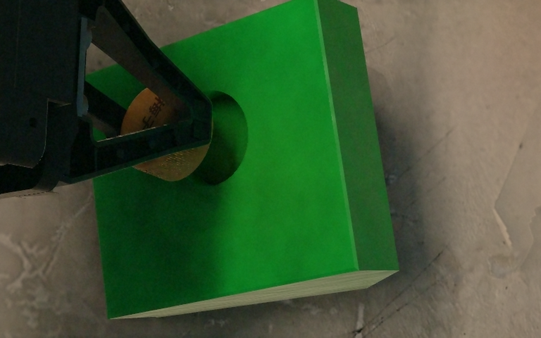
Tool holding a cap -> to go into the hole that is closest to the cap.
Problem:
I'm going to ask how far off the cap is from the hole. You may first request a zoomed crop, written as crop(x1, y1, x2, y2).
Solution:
crop(80, 30, 260, 210)
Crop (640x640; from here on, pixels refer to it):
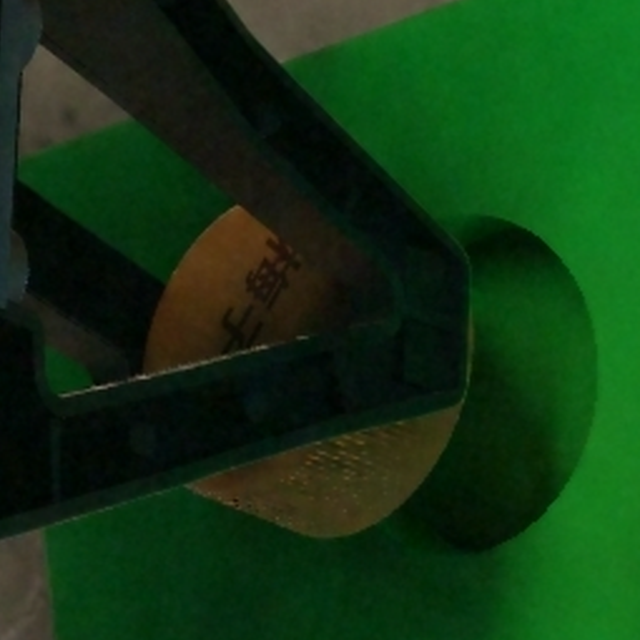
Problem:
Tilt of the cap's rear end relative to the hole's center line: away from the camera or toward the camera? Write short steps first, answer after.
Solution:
If it were straight, the cap would be seen about 39° from end-on
It's seen about 50° from end-on
Its rear end leans 50 - 39 = 11° away from the camera, so its leading end points toward the camera
Answer: away
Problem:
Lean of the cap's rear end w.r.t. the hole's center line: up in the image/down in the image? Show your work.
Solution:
Leading end at x=360, y=384
10 mm back along its center line: x=282, y=353
If it were straight, that would be at x=292, y=374
The difference has a component of 19.2 px up in the image
At about 10.85 px/mm, that's 19.2 / 10.85 = 1.8 mm
Its rear end leans asin(1.8 / 10) = 10° that way, so its leading end points down in the image
Answer: up
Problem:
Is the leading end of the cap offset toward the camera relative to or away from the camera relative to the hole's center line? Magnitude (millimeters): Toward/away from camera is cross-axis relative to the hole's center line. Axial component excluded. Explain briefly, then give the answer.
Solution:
Leading end at x=360, y=384, hole at x=458, y=384
Gap along the axis ≈ 5.2 mm
Pushed straight in, it lands at x=394, y=390
Its miss has a component of 61.8 px away from the camera
Scale that way ≈ 8.31 px/mm
Offset = 61.8 / 8.31 = 7.4 mm
Answer: 7.4 mm away
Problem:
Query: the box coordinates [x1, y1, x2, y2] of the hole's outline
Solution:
[325, 214, 597, 555]
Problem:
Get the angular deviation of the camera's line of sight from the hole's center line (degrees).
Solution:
38
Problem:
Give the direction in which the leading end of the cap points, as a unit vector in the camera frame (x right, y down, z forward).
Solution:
[0.66, 0.27, 0.70]
